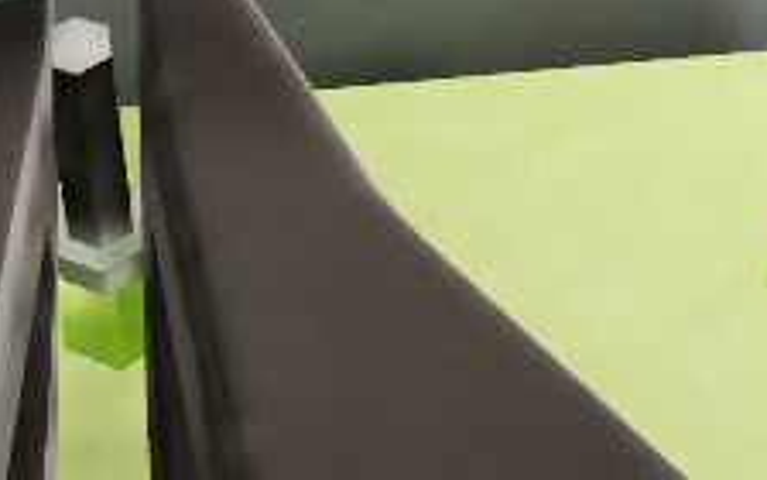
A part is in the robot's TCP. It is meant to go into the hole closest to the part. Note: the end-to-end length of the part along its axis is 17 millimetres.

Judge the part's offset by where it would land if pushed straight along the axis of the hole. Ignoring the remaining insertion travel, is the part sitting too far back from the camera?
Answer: No.
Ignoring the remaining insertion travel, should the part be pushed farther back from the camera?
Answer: Yes.
